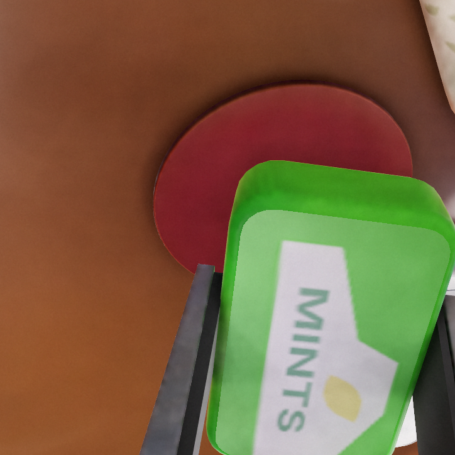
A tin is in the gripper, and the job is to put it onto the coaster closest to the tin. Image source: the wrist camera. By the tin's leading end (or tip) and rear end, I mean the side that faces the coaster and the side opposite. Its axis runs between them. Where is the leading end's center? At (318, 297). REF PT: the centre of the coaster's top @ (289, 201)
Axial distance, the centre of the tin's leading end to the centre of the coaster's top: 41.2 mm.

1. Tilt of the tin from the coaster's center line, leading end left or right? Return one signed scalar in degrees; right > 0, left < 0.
9.9
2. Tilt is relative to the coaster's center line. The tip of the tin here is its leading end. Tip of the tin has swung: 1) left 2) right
2
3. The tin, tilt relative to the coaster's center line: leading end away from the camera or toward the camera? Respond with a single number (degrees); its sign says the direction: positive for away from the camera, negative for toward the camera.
12.5
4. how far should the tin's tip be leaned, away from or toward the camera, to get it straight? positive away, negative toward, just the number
-12.5°
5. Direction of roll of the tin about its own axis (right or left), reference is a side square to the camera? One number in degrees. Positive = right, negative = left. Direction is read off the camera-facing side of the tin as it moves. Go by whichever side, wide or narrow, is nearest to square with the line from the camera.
11.9
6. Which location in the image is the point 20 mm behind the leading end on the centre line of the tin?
(321, 355)
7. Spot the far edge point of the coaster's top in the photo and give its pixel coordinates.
(315, 283)
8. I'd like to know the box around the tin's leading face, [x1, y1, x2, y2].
[215, 152, 445, 410]
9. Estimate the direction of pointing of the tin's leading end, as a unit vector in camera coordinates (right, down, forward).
[0.00, -0.38, 0.93]
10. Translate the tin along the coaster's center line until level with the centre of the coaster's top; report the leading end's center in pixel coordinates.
(289, 202)
